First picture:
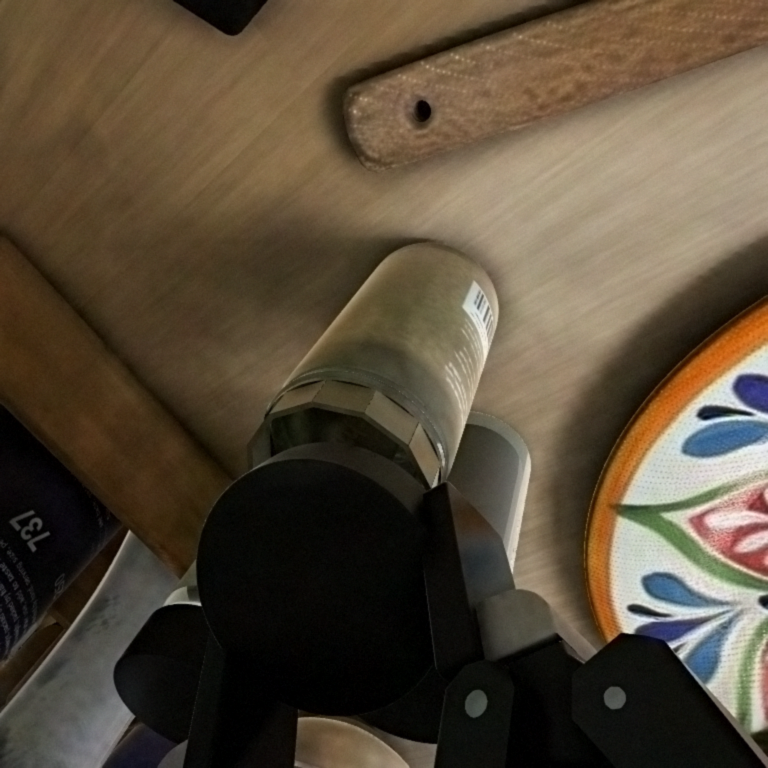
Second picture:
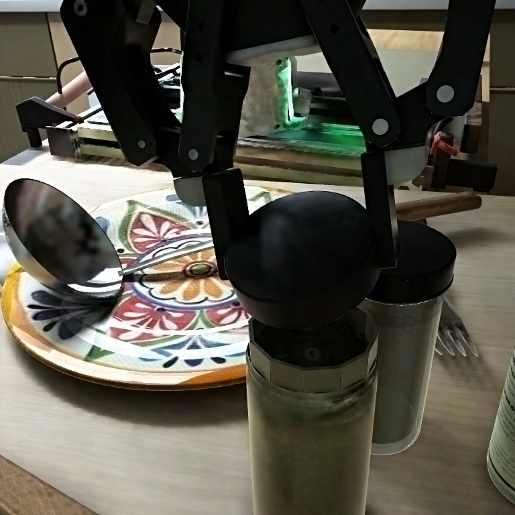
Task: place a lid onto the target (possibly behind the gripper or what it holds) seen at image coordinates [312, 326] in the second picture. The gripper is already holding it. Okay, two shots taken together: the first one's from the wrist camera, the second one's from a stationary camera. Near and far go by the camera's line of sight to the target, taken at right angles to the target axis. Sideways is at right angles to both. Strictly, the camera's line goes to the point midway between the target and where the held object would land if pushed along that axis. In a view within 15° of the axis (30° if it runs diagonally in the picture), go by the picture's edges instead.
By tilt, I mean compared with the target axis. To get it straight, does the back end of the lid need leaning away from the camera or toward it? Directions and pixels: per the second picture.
Away from the camera
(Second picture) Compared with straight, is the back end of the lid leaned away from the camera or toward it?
Toward the camera
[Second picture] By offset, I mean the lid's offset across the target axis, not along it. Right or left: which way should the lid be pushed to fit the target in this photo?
It should be pushed to the right.
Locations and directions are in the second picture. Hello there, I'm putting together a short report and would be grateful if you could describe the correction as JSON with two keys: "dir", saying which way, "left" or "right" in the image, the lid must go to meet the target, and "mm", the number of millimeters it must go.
{"dir": "right", "mm": 2}
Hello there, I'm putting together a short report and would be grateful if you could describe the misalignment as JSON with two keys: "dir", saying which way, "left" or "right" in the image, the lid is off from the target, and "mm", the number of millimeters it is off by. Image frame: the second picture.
{"dir": "left", "mm": 2}
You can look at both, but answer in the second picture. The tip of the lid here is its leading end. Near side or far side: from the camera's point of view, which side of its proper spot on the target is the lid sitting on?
Far side
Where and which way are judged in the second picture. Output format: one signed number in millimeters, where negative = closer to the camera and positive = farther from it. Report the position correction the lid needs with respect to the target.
-8
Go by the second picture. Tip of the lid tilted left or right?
Right
